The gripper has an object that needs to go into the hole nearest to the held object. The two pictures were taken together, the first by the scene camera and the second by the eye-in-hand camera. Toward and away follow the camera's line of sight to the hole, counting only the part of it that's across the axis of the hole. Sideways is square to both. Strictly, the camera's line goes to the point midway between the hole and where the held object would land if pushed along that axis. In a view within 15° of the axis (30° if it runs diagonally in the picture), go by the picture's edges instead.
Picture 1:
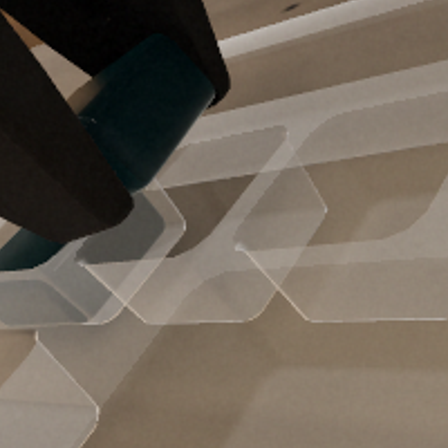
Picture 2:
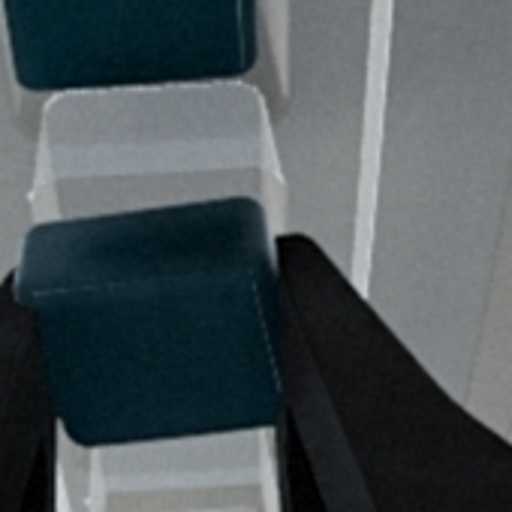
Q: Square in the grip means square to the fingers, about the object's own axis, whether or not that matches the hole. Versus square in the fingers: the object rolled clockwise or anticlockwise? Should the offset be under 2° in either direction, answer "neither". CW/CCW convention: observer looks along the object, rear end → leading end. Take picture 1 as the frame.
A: anticlockwise
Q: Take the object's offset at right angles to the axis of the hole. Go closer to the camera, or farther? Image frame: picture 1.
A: Closer.
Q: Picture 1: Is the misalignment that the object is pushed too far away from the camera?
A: Yes
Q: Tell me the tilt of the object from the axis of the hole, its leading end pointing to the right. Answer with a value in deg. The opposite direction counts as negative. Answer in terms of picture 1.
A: +8
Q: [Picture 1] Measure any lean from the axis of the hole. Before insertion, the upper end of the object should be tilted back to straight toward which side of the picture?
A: Right
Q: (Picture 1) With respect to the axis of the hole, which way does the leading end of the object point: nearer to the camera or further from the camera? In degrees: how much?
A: 7° nearer
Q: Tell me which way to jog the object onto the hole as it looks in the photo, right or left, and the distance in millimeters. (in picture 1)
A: Right, 1.5 millimeters
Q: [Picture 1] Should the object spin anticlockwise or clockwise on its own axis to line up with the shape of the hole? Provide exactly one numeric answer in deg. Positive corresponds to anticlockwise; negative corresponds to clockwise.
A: -9
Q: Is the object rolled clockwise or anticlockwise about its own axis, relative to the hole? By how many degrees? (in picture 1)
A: 9° anticlockwise
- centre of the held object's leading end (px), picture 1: (141, 163)
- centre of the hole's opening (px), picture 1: (181, 193)
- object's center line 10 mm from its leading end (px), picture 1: (75, 101)
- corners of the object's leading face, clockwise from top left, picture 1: (133, 142), (230, 82), (150, 191), (48, 247)
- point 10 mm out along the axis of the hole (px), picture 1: (129, 128)
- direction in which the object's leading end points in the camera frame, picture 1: [0.59, 0.68, 0.44]
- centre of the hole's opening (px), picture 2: (162, 260)
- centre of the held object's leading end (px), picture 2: (163, 287)
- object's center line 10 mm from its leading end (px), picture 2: (161, 369)
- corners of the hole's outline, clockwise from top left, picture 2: (23, 181), (288, 166), (283, 325), (52, 339)
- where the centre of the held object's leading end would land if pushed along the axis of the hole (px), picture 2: (161, 241)
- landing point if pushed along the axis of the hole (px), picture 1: (167, 195)
